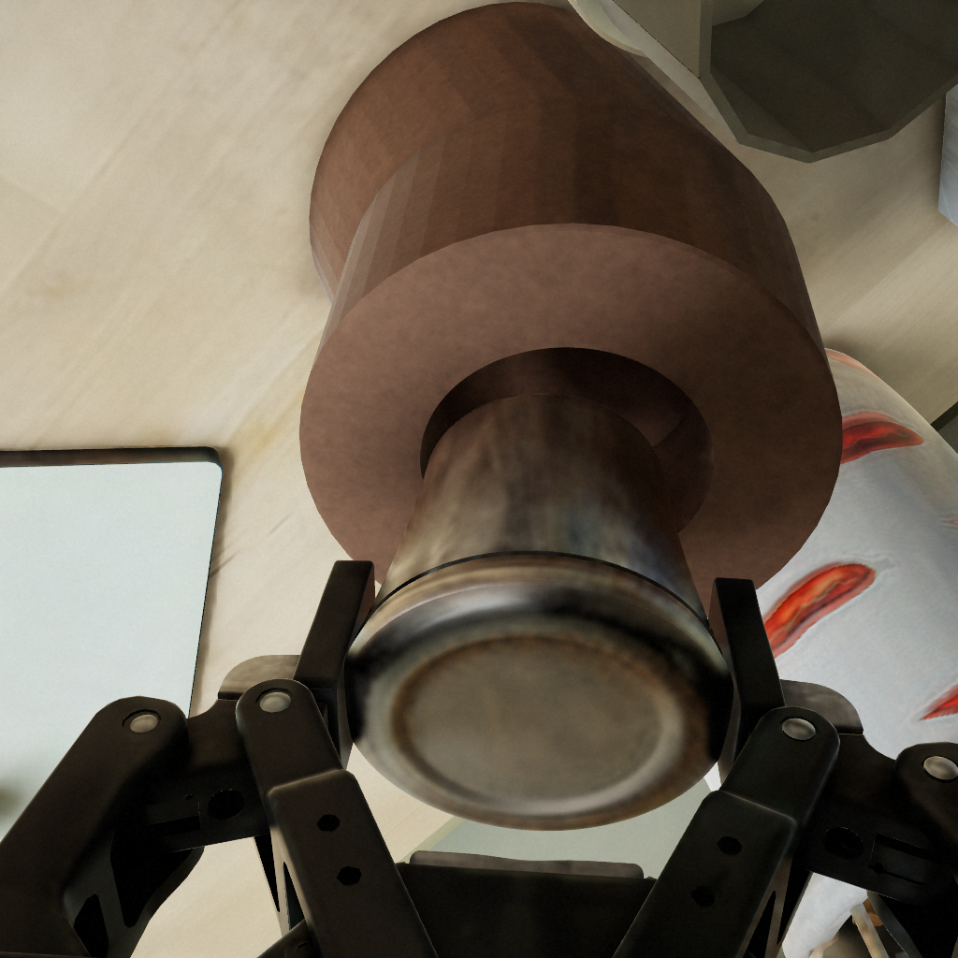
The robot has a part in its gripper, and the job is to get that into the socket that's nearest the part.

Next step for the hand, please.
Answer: Move the part 4 mm to the right and 4 mm away from the viewer. Then guide it straight in.
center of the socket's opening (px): (565, 468)
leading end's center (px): (544, 487)
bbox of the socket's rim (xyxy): [420, 347, 713, 571]
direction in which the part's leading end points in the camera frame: [0.07, -0.64, 0.77]
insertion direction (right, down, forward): [0.07, -0.65, 0.76]
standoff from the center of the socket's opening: 11 mm
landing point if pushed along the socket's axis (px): (545, 455)
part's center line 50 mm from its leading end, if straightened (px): (536, 678)
